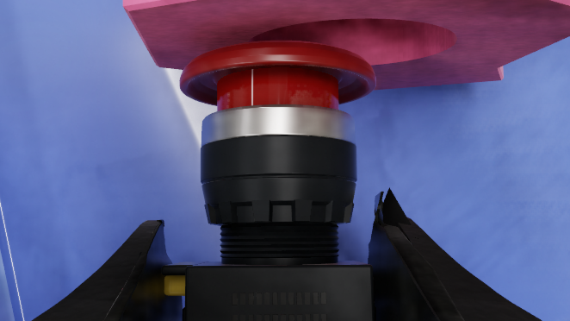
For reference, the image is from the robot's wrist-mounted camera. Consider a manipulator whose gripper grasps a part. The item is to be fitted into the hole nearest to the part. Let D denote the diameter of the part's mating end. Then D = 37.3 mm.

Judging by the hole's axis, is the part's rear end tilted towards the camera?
yes

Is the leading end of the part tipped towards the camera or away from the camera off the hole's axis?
away

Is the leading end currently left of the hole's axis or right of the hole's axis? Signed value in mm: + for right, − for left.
-14

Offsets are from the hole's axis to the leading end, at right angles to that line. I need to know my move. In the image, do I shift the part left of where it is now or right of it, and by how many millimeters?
Right of it, 14 mm

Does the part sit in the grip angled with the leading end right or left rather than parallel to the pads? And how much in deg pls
left, 0.6 deg

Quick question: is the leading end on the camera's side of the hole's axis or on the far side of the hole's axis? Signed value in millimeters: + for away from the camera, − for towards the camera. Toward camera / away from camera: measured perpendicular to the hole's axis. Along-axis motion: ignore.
-1
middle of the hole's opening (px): (349, 46)
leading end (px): (277, 58)
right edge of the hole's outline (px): (454, 44)
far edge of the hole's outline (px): (344, 66)
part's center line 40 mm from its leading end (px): (279, 271)
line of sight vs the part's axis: 73.1 deg
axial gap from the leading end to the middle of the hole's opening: 2 mm
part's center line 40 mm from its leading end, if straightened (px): (279, 269)
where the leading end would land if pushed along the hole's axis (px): (277, 47)
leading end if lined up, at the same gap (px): (349, 58)
